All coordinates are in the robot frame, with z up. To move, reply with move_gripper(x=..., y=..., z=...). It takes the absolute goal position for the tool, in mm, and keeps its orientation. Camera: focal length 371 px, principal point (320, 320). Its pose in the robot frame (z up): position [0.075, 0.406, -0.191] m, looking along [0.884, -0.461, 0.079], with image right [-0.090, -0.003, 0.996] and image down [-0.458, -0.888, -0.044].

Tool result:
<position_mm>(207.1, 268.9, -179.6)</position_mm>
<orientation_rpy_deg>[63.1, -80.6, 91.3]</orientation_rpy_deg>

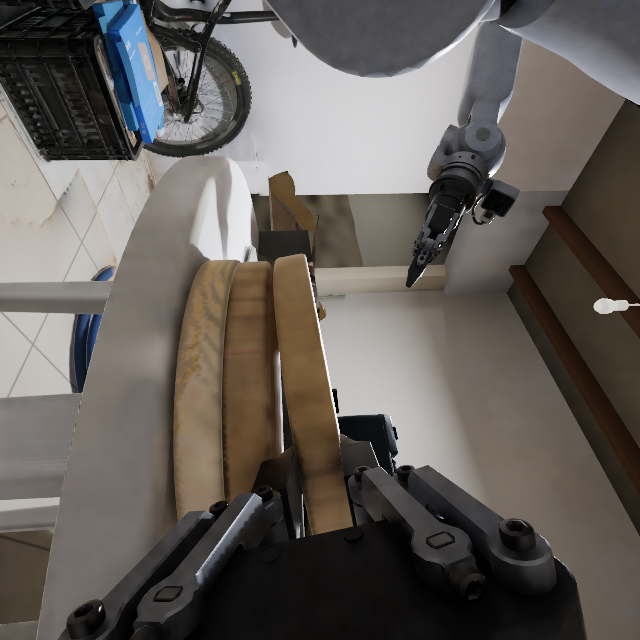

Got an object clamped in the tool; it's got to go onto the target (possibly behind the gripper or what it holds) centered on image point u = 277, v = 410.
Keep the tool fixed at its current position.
move_gripper(x=207.1, y=268.9, z=-179.6)
